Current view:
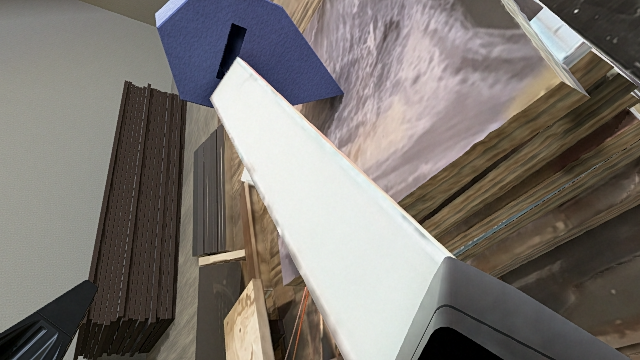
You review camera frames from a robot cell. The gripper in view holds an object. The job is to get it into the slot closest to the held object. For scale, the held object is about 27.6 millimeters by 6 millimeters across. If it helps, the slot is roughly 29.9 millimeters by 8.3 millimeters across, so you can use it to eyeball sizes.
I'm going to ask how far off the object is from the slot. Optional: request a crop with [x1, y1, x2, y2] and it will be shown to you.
[120, 0, 320, 200]
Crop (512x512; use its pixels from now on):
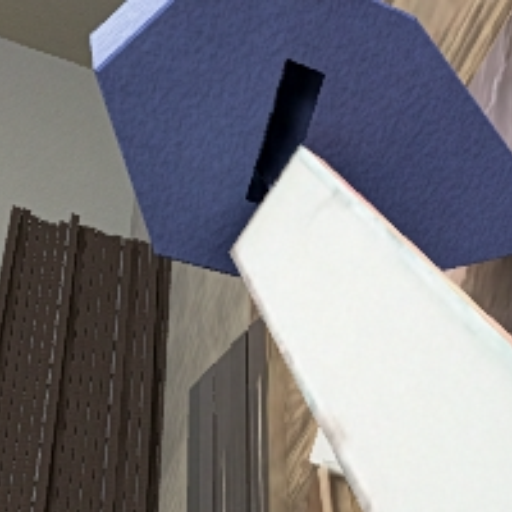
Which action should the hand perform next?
Turn the object 17° anticlockwise, as seen from its rear end. Shift the object 3.9 mm to the right and 13.5 mm toward the top of the picture. Then guide it straight in.
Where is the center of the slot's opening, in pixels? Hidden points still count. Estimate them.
[284, 137]
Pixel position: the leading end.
[275, 206]
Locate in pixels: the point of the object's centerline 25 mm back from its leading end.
[301, 239]
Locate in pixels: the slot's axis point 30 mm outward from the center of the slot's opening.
[314, 173]
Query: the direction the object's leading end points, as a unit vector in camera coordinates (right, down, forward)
[-0.40, -0.48, 0.78]
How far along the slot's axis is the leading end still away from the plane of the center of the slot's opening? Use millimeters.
1.6 mm
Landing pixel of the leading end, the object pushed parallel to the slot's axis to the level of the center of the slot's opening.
[274, 204]
